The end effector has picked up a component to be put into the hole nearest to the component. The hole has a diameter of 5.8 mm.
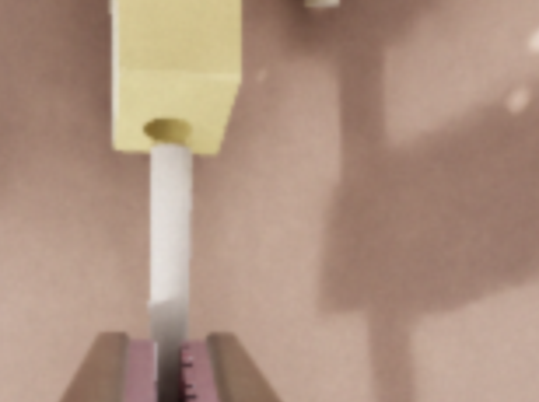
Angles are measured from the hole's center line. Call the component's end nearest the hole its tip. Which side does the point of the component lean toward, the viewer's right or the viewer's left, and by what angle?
The viewer's right, 2°
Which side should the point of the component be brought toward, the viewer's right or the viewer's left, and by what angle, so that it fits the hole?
The viewer's left, 2°
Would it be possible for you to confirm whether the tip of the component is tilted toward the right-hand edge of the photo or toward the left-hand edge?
It is tilted toward the right-hand edge.
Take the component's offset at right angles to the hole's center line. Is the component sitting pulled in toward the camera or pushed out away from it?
Pushed out away from the camera, 2.8 mm.
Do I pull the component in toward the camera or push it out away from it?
Pull it in toward the camera, 2.8 mm.
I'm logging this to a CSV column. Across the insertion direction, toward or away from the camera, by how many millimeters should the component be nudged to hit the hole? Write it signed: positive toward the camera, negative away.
2.8
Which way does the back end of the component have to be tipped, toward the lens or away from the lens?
Toward the lens
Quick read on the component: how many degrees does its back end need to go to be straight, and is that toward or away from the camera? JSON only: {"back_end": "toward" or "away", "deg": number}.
{"back_end": "toward", "deg": 13}
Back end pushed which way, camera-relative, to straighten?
Toward the camera.
